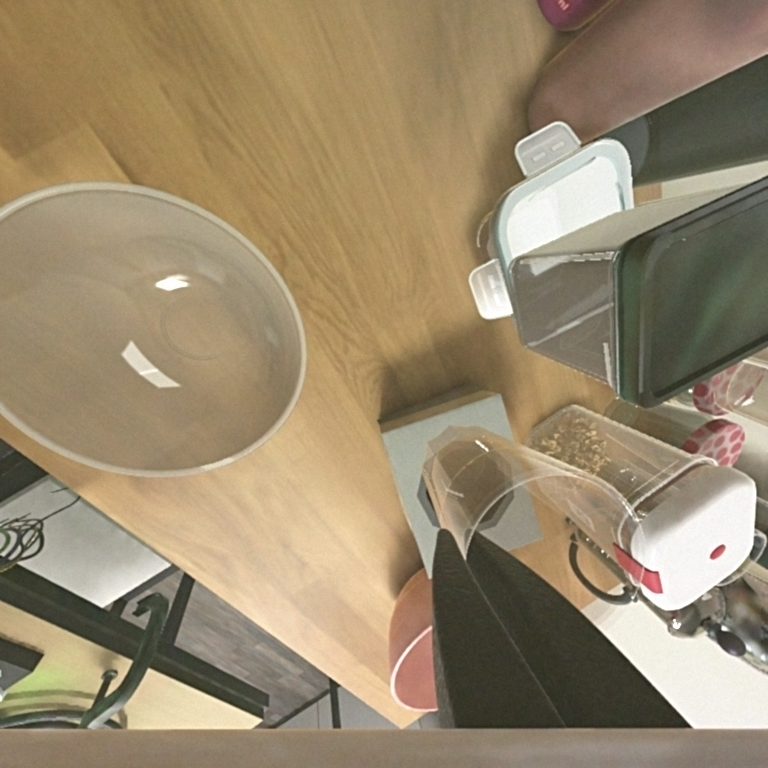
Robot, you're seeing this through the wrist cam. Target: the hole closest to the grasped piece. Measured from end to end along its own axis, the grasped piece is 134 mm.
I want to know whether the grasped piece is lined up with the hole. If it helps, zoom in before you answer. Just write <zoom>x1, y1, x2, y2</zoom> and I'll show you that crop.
<zoom>360, 300, 640, 580</zoom>
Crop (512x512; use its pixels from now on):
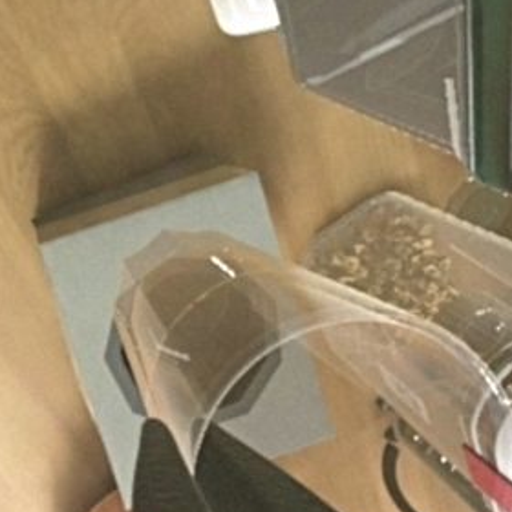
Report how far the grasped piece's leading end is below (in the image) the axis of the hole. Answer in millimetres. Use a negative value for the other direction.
-27.5
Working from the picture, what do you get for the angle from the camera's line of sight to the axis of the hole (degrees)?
29°
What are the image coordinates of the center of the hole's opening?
(194, 344)
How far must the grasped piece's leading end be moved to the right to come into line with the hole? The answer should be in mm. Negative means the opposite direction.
9.2
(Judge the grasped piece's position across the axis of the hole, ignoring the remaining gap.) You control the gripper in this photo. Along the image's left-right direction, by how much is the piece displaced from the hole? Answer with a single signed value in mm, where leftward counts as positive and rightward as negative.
+9.2 mm
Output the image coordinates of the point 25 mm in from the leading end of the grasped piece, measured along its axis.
(200, 314)
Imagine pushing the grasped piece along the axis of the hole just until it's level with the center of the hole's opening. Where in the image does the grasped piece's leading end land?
(177, 290)
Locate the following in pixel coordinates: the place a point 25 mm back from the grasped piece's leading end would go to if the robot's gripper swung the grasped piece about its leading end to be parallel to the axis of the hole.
(200, 313)
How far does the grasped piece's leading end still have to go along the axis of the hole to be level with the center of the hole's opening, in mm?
7.9 mm
